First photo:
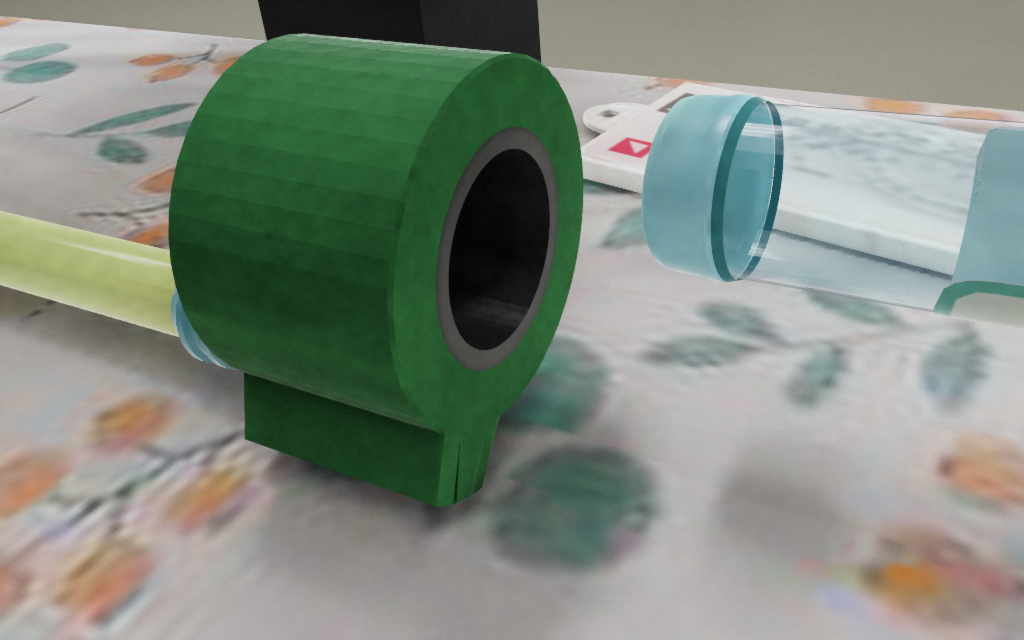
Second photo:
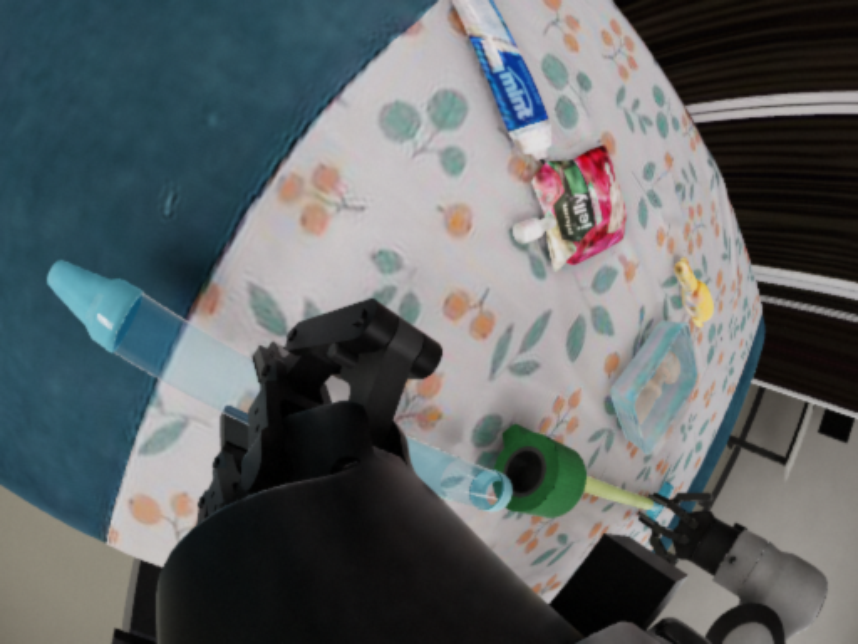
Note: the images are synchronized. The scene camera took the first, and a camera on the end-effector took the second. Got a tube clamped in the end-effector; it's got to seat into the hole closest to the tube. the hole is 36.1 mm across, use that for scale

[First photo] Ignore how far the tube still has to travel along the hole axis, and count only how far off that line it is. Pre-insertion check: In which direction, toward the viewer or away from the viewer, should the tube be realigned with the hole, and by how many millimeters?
Toward the viewer, 14.9 mm

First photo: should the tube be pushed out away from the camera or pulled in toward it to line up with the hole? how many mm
pulled in toward the camera, 14.9 mm

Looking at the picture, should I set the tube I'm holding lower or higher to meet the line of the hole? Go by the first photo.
lower

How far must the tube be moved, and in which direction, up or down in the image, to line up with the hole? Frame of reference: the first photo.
17.1 mm down

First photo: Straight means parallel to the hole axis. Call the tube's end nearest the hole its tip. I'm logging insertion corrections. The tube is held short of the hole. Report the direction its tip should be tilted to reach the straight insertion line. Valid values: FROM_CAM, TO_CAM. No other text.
TO_CAM

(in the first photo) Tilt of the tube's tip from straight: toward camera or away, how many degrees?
Away, 3.7°
